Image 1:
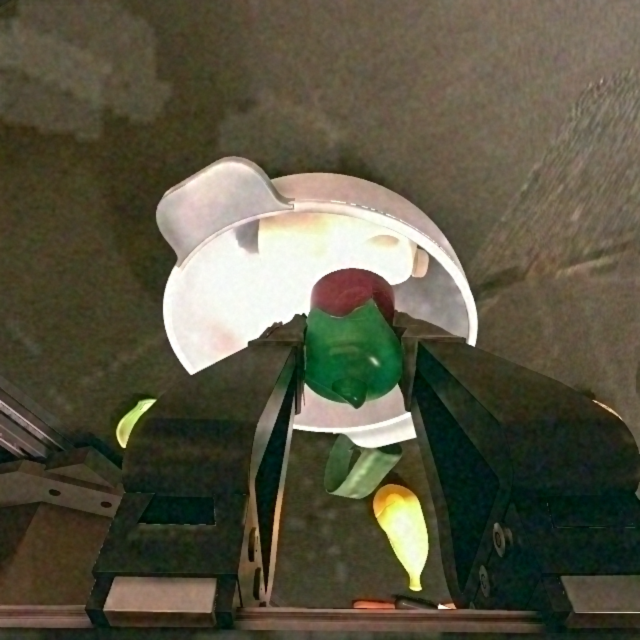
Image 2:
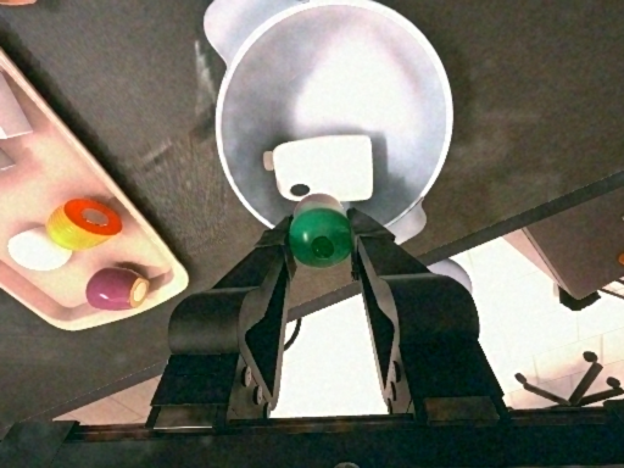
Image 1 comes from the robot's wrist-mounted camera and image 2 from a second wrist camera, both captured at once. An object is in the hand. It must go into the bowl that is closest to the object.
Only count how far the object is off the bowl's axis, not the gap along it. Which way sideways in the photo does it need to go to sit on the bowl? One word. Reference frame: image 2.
right

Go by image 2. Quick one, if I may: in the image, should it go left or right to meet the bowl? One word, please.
right

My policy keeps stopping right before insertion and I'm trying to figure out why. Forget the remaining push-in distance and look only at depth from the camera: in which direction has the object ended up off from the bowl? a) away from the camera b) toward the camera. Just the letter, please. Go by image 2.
a

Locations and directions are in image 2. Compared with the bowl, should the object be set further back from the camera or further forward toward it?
Further forward

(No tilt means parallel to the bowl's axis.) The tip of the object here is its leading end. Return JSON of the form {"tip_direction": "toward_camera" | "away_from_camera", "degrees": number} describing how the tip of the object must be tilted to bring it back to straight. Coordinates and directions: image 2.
{"tip_direction": "toward_camera", "degrees": 5}

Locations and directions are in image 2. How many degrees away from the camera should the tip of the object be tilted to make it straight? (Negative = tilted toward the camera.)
-5°
